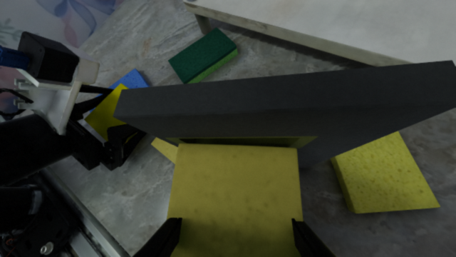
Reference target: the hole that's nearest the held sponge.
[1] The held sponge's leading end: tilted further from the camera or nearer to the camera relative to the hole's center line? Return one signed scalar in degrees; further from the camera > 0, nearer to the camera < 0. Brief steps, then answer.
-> If it were straight, the held sponge would be seen about 78° from end-on
It's seen about 75° from end-on
Its back end leans 78 - 75 = 3° nearer to the camera, so its leading end points further from the camera
=> +3

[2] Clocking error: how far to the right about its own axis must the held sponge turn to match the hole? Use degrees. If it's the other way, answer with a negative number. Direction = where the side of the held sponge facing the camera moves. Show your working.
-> Across its leading end, its midline runs from [184, 147] to [290, 151]
Matched to the hole, that would run from [187, 149] to [292, 148]
So it's rolled about 10° to the right
=> -10

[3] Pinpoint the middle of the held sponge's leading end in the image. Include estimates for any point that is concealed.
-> [236, 149]

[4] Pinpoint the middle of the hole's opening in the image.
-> [236, 143]

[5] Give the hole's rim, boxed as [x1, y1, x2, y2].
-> [181, 137, 299, 147]

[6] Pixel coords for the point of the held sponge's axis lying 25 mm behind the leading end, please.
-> [235, 190]

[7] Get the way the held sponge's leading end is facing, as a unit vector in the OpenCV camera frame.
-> [0.05, -0.92, 0.38]

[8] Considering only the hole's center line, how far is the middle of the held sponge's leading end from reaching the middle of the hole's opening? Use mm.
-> 3.3 mm

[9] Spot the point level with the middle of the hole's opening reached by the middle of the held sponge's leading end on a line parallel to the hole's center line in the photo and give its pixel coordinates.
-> [236, 144]

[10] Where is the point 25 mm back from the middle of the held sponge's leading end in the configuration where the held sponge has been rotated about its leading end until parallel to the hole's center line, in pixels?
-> [235, 190]

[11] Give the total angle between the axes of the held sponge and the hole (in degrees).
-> 3 degrees
